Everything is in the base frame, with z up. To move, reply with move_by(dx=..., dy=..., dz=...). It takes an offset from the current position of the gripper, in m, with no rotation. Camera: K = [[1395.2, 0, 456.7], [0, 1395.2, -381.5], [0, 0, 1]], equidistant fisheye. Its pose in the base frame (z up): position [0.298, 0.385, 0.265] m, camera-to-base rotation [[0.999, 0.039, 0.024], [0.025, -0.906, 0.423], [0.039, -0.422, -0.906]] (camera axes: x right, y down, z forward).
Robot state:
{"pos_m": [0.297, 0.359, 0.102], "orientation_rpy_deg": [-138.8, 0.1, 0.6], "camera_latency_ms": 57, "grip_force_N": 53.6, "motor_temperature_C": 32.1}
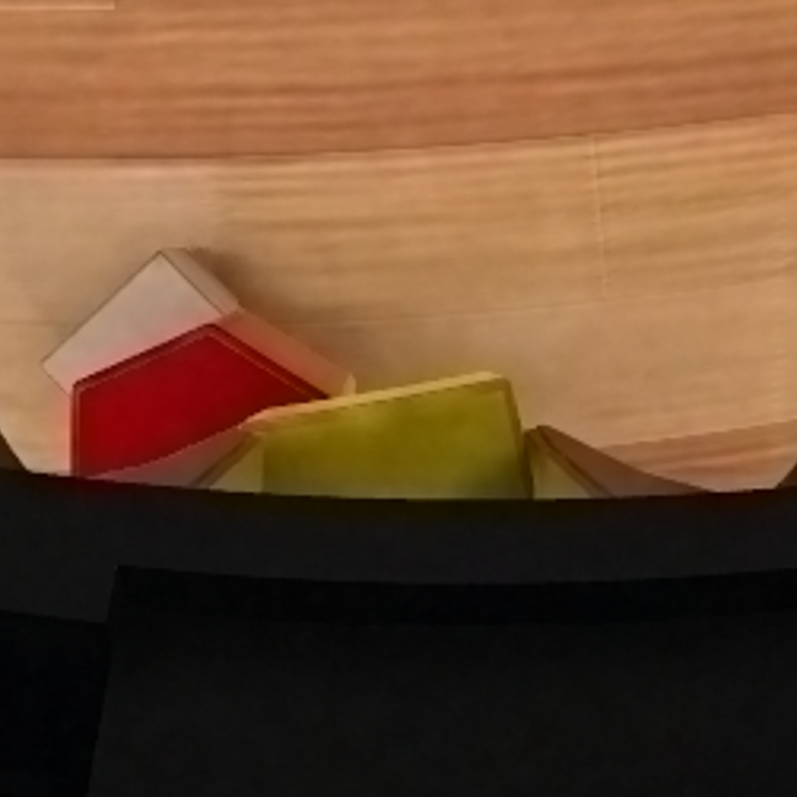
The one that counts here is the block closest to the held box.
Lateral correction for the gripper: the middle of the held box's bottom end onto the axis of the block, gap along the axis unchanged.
move_by(dx=-0.026, dy=-0.001, dz=0.000)

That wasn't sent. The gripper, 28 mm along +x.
move_by(dx=0.028, dy=0.000, dz=0.000)
